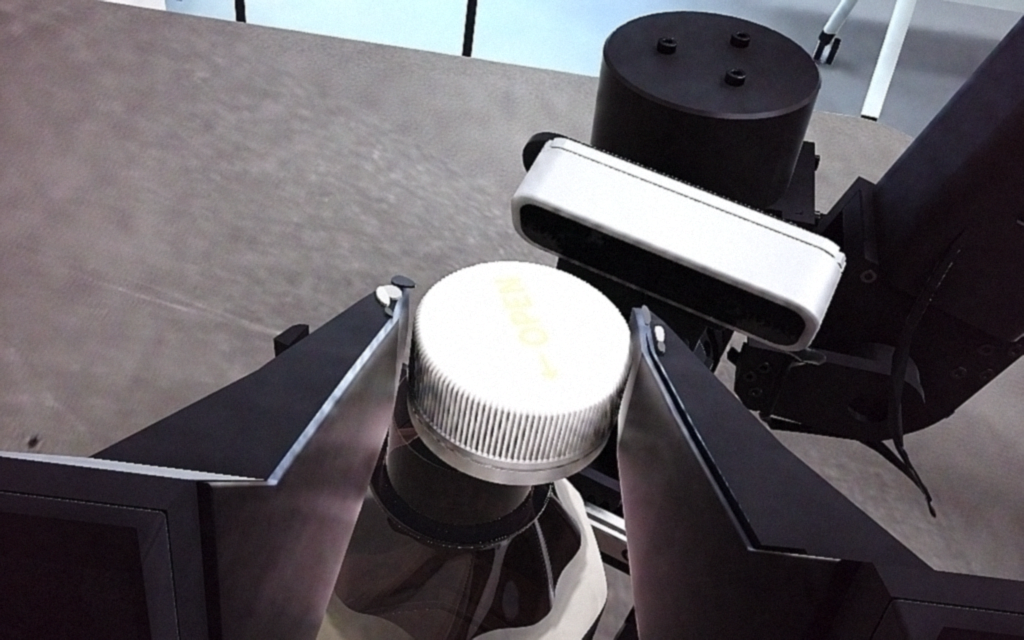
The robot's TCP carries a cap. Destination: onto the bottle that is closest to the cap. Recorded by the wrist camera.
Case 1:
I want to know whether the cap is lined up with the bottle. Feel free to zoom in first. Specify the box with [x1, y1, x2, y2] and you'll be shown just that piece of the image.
[330, 240, 680, 590]
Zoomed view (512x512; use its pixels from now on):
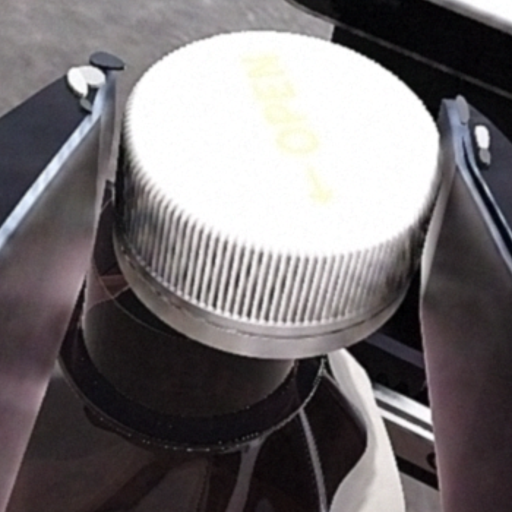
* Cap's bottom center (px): (264, 239)
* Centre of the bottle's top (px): (205, 248)
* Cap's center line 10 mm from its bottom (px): (278, 166)
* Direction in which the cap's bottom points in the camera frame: [-0.14, 0.74, 0.66]
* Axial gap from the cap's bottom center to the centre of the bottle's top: 9 mm
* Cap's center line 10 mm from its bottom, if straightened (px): (279, 169)
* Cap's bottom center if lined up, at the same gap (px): (216, 189)
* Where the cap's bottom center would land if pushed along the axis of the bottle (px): (250, 298)
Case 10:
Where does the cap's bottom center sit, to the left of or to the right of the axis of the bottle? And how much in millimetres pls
6 mm right
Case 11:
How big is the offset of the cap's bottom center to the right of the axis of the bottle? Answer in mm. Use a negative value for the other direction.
6
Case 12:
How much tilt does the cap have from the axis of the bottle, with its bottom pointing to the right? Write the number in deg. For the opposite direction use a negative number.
1.0
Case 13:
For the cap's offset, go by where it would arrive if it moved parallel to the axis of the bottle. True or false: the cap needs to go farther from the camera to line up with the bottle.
True
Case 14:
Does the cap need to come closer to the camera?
No.
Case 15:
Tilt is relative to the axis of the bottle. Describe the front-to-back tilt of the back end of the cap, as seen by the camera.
Leaning away from the camera
